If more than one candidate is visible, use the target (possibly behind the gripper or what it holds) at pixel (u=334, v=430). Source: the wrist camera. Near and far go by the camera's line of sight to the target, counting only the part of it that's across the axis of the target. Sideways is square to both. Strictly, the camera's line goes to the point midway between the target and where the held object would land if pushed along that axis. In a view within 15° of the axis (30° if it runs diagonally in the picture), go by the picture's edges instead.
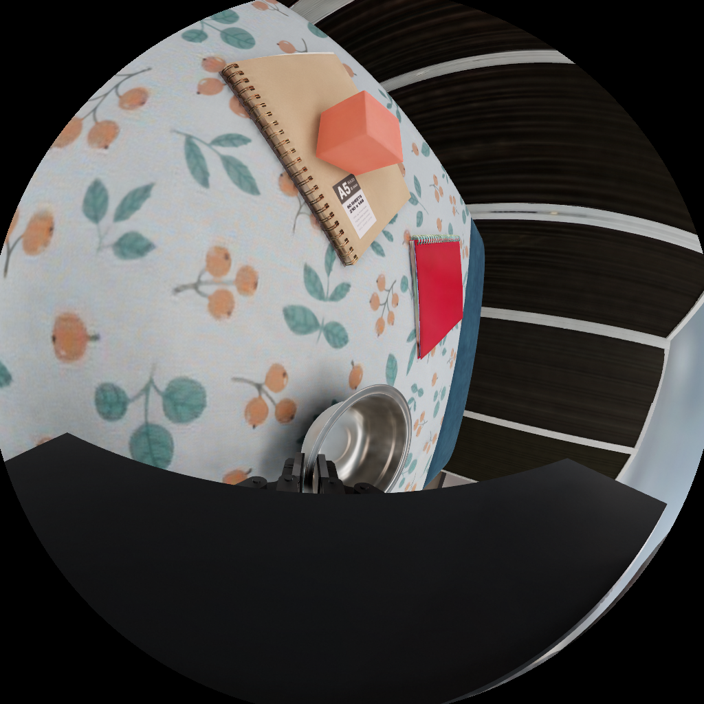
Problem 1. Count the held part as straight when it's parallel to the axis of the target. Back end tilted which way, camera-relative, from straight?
Toward the camera.
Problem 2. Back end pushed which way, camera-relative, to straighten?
Away from the camera.
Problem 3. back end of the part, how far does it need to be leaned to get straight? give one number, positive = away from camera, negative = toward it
+7°
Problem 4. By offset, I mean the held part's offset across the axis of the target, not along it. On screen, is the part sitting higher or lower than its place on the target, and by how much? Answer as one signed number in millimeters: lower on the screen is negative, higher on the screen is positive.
-12.7 mm
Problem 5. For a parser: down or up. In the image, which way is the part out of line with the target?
down
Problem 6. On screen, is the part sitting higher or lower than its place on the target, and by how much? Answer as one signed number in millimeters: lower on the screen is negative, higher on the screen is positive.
-12.7 mm
